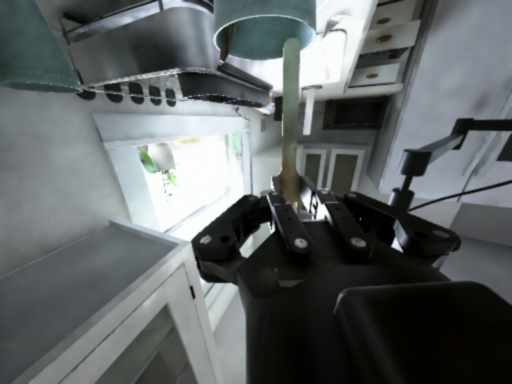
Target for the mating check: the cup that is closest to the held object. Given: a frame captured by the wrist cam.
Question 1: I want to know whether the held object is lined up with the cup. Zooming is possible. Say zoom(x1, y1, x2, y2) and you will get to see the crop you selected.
zoom(190, 0, 490, 300)
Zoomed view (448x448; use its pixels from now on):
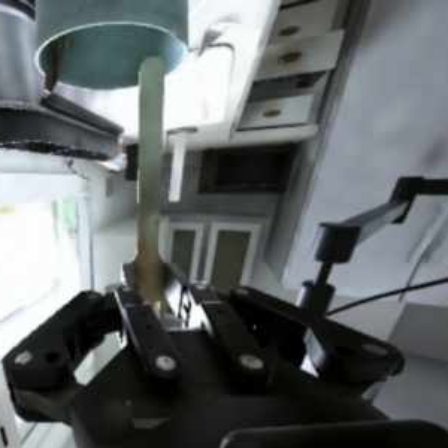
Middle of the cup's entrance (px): (110, 65)
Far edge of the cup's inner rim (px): (114, 89)
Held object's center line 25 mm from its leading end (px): (151, 109)
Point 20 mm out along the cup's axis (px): (110, 105)
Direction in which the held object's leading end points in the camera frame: [-0.03, -0.96, -0.28]
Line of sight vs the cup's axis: 71°
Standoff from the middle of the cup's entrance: 0.17 cm
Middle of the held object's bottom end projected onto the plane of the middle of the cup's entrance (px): (152, 53)

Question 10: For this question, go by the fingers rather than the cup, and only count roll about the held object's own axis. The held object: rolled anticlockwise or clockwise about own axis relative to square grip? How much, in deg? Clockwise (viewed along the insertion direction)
Hard to tell from this view: probably between 4° clockwise and 23° anticlockwise. I'd look again from closer, or from another side.

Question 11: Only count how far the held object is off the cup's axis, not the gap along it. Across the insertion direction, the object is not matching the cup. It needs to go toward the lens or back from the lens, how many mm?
Back from the lens, 10.8 mm.

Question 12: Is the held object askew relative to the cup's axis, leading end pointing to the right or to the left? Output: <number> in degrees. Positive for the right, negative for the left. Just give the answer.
-1

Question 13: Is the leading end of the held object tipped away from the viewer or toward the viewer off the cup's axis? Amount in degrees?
7° away

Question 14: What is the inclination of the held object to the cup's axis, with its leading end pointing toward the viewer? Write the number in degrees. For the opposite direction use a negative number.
-7

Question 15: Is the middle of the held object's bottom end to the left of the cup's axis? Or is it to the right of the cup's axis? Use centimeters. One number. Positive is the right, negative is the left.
+2.39

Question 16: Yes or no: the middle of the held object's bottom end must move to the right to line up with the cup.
No
